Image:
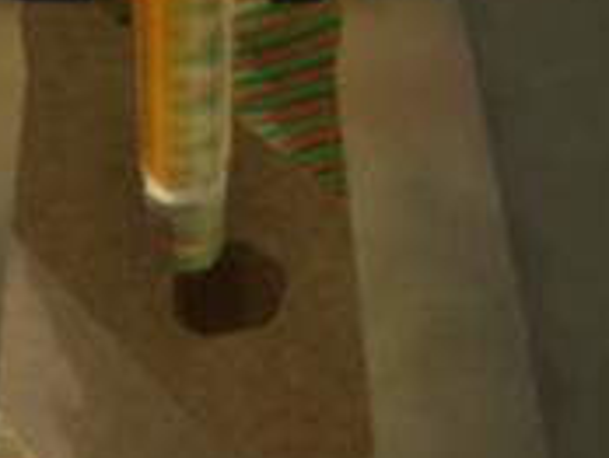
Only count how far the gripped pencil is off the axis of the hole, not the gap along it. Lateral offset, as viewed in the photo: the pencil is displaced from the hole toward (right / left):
Left
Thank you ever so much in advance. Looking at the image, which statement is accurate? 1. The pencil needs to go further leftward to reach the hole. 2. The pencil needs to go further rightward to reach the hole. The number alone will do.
2
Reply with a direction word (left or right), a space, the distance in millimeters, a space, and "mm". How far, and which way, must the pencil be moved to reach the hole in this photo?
right 3 mm
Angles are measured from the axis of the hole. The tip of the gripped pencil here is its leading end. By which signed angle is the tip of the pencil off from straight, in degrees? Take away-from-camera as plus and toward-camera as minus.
+4°
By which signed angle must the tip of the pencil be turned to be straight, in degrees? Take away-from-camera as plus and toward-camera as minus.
-4°
